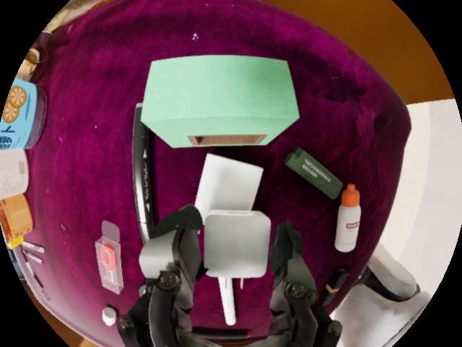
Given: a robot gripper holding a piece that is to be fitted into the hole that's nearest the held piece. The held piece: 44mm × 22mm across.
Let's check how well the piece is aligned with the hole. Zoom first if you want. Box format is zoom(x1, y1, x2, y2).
zoom(140, 80, 380, 320)
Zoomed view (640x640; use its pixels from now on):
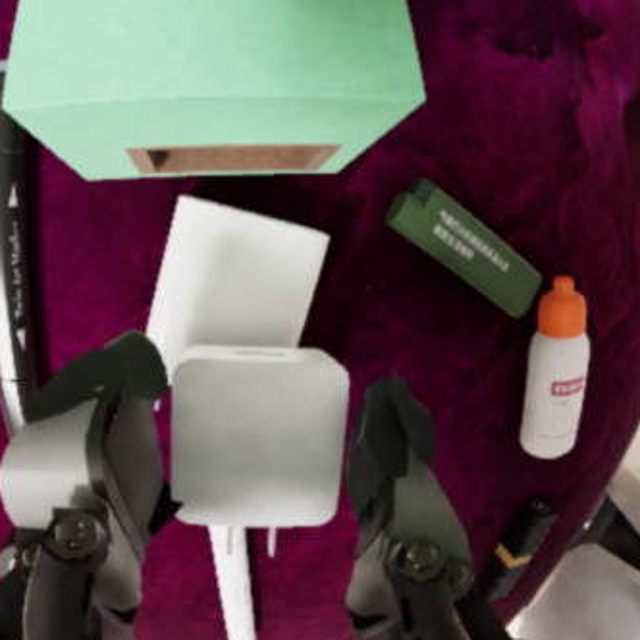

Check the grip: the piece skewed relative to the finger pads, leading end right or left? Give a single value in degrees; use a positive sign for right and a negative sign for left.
-1

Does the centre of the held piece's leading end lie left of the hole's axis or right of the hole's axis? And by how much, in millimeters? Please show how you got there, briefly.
Leading end at [260, 353], hole at [232, 159]
Gap along the axis ≈ 53.0 mm
Pushed straight in, it lands at [252, 156]
Its miss has a component of 19.9 px right
Scale that way ≈ 3.64 px/mm
Offset = 19.9 / 3.64 = 5.5 mm
So: Right, 5.5 mm

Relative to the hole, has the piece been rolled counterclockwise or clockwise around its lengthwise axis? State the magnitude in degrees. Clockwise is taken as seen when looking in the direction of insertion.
Counterclockwise, 4°

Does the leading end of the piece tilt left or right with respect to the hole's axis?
Right

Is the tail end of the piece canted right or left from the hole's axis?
Left

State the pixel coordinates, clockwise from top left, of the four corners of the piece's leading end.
[188, 343], [326, 348], [344, 362], [179, 357]

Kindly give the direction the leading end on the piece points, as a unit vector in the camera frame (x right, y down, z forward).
[0.04, -1.00, 0.07]

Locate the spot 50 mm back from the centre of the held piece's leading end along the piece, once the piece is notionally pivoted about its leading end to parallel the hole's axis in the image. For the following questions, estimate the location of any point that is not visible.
[265, 515]
